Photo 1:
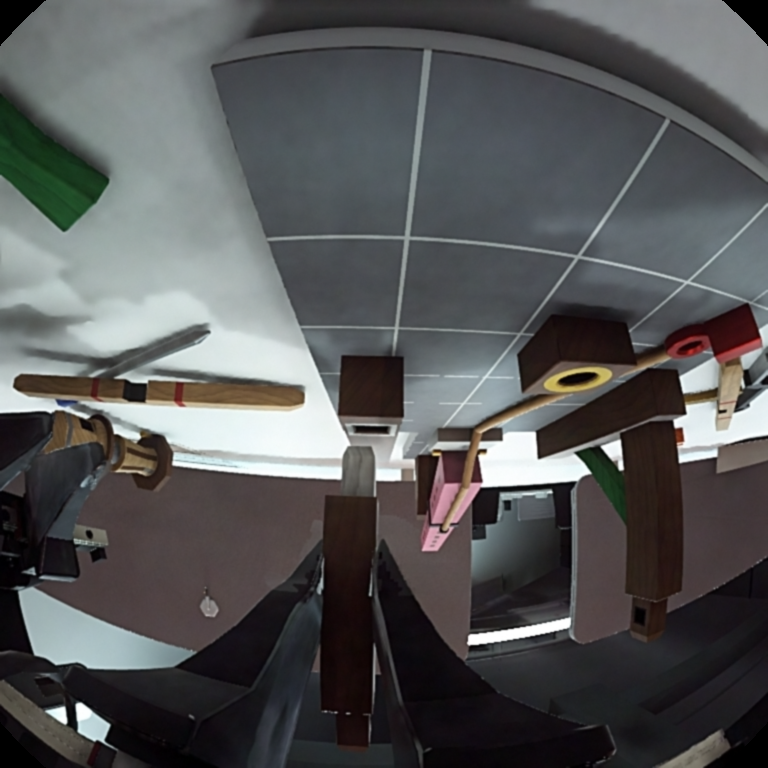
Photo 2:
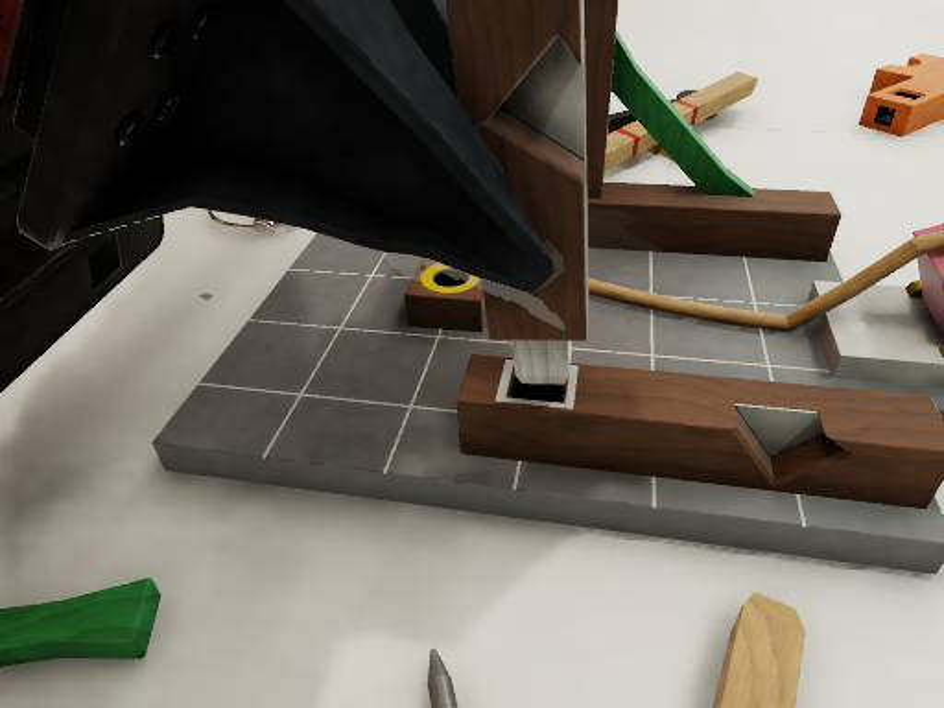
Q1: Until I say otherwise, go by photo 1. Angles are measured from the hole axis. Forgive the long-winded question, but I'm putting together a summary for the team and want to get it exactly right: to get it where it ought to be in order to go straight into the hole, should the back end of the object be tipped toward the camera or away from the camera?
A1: Away

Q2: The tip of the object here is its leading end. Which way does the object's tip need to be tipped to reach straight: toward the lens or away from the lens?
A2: Toward the lens, by 4°.

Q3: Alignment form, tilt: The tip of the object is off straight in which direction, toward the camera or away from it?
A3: The tip is off straight by 4° away from the camera.

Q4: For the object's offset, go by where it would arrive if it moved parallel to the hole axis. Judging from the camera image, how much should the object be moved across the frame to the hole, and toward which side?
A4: 3.3 mm toward the right

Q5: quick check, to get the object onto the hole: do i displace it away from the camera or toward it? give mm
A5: toward the camera, 2.0 mm

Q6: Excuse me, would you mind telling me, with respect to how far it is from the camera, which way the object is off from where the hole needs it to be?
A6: Too far from the camera

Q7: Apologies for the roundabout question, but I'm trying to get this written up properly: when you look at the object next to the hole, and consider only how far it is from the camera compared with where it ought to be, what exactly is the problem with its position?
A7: It's too far from the camera
